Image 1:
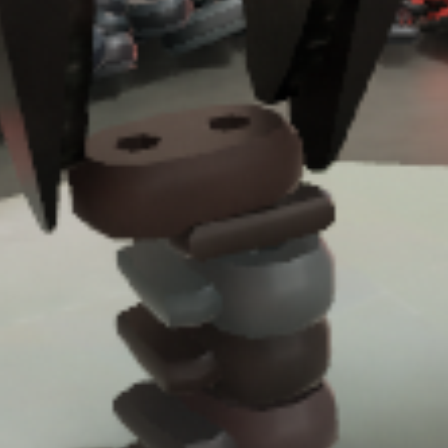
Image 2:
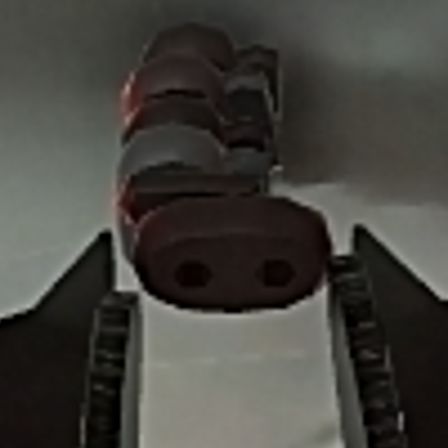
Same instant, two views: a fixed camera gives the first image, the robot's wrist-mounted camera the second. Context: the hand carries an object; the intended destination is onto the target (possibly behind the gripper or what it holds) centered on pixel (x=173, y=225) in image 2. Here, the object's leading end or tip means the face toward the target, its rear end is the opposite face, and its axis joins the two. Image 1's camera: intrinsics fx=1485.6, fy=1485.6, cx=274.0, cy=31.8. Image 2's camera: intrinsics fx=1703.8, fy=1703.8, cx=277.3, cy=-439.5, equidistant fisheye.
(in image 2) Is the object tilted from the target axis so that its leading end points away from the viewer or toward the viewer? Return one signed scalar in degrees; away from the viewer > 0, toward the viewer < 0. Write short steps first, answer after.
Leading end at (232, 232)
10 mm back along its center line: (235, 291)
If it were straight, that would be at (233, 292)
The difference has a component of 0.7 px toward the viewer
At about 6.58 px/mm, that's 0.7 / 6.58 = 0.1 mm
Its rear end leans asin(0.1 / 10) = 1° that way, so its leading end points away from the viewer
Answer: 1

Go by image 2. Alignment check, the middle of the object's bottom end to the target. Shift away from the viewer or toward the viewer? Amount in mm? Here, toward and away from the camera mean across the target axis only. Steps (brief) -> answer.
Image 2: leading end at (232, 232), target at (173, 225)
Image 1: leading end at (189, 205), target at (245, 226)
Let g be the gap along the axis, d the offset away from image 2's camera, and s the offset to the right in image 2
s ≈ 6.6 mm
In image 2 it looks 0.8 mm out along the axis: 0.65 g + 0.76 d - 0.02 s = 0.8
In image 1 it looks 2.3 mm out along the axis: 0.92 g + 0.36 d - 0.15 s = 2.3
Solving: g = 4.7 mm, d = -2.8 mm
Answer: Away, 2.8 mm
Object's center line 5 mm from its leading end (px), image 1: (184, 155)
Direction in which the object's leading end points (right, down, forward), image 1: [0.07, 0.96, 0.28]
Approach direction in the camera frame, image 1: [0.06, 0.96, 0.26]
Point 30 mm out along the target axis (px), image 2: (171, 411)
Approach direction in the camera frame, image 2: [-0.04, -0.32, 0.95]
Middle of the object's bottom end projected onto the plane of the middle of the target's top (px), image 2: (231, 206)
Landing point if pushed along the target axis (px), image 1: (192, 251)

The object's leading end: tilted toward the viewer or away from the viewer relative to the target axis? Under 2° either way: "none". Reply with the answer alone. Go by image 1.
none
